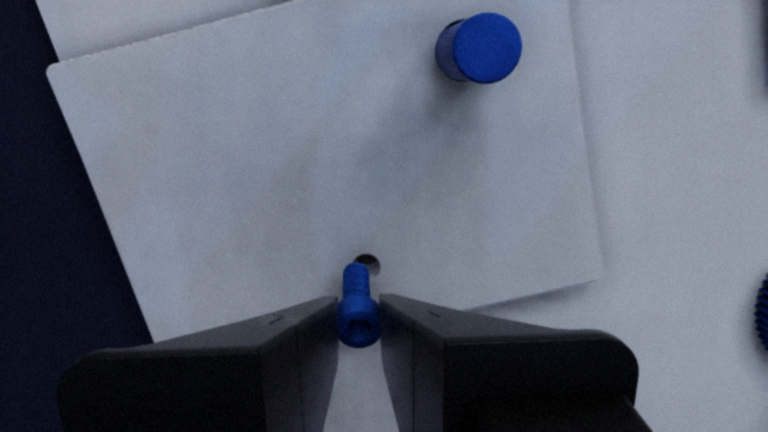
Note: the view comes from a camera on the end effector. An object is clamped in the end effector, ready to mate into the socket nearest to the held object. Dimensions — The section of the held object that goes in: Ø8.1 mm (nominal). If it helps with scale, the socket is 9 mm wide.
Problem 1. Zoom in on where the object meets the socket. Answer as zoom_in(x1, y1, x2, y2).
zoom_in(300, 210, 430, 340)
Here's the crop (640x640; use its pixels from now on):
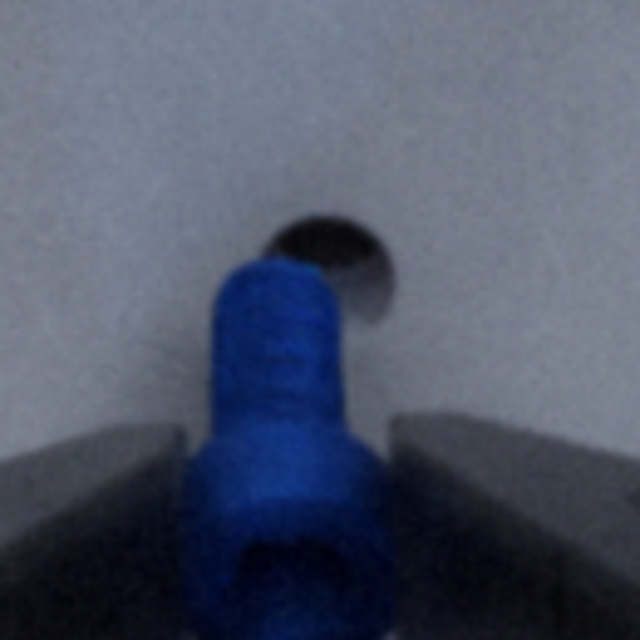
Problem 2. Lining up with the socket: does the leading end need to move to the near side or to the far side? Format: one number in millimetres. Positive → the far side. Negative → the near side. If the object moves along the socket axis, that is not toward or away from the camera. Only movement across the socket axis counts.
1.3
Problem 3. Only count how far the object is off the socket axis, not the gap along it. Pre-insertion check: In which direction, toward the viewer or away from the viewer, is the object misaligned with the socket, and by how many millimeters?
Toward the viewer, 1.3 mm
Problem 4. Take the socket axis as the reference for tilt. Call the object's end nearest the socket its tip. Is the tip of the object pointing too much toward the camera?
Yes
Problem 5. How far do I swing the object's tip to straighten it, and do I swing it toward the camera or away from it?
10°, away from the camera
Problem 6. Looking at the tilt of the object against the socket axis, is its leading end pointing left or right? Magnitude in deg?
4° left
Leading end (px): (276, 310)
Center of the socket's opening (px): (324, 283)
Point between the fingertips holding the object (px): (309, 479)
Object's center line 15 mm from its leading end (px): (284, 451)
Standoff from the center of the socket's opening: 8.4 mm
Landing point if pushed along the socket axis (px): (281, 261)
